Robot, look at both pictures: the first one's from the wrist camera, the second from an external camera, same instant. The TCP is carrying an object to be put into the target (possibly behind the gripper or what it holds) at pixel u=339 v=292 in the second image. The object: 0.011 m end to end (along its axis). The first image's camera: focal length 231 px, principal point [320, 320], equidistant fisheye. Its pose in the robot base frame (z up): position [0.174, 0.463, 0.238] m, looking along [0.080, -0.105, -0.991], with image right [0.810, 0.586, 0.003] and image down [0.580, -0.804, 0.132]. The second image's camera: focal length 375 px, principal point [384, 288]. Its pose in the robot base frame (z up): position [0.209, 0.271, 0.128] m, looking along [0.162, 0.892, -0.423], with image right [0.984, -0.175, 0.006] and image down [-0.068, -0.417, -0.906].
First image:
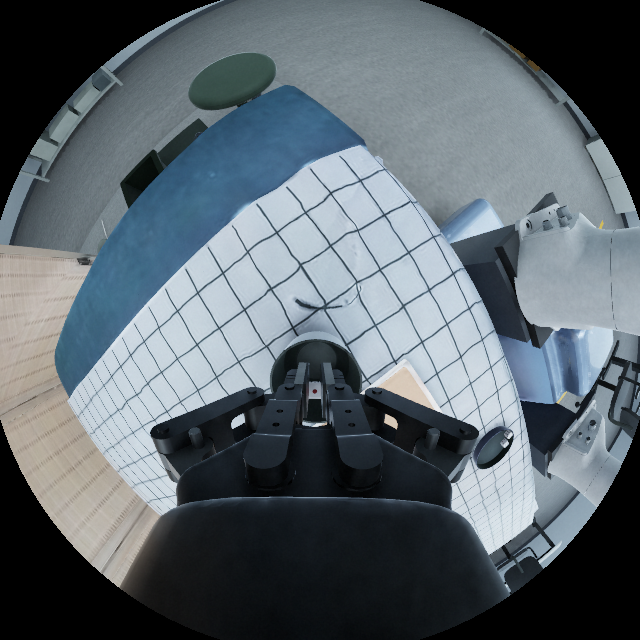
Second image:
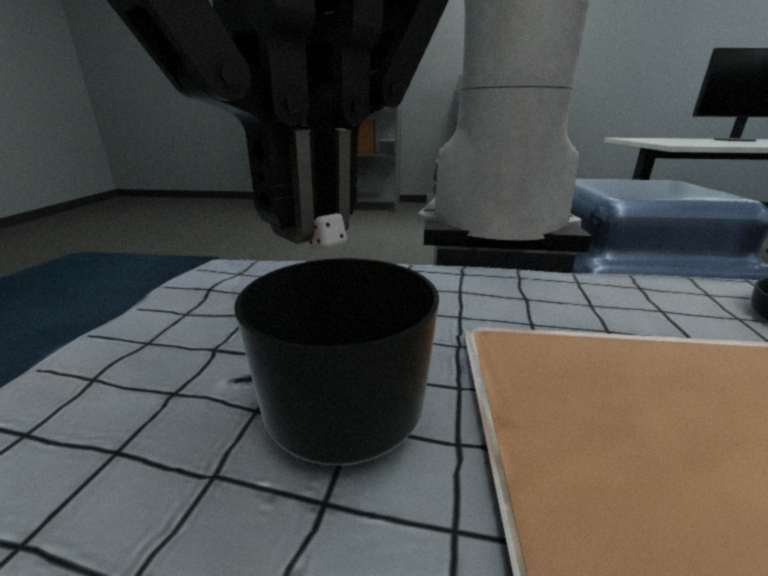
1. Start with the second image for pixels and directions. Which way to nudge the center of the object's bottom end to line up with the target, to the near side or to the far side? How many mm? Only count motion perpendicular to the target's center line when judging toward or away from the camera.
near side, 3.2 mm
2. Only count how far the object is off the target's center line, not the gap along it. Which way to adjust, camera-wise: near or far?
Near.
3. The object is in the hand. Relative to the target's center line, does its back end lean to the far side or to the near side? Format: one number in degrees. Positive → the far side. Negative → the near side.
12
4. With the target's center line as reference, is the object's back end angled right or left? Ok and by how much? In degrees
left, 9 degrees
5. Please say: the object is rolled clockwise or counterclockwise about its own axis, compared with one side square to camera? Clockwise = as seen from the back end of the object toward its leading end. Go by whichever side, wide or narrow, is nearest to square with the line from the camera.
counterclockwise
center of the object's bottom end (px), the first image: [314, 388]
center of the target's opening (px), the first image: [315, 384]
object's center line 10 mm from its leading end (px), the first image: [314, 391]
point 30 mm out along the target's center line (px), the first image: [315, 401]
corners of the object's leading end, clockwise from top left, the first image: [307, 381], [322, 381], [322, 396], [307, 396]
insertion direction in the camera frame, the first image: [0.00, -0.13, 0.99]
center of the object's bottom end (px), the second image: [328, 246]
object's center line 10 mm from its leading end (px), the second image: [323, 219]
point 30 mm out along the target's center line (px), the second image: [335, 215]
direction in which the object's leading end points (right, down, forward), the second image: [0.18, 0.96, 0.24]
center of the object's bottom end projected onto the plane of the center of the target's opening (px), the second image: [331, 289]
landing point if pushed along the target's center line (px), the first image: [315, 379]
